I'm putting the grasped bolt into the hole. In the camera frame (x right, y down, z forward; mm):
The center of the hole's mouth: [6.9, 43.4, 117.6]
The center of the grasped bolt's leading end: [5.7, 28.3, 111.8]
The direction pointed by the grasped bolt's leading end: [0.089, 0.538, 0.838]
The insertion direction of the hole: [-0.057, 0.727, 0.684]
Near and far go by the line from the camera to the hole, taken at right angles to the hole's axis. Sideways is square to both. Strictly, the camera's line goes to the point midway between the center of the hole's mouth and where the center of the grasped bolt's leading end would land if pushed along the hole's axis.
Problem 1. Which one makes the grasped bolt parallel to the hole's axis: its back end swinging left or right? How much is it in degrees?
Right, 5°

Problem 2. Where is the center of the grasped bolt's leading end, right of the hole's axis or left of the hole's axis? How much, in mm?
Left, 3.2 mm

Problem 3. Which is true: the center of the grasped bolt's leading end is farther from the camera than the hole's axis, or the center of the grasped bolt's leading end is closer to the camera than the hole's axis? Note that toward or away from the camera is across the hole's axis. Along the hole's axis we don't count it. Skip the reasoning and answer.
Farther

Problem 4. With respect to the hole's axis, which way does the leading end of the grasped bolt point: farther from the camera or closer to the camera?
Farther
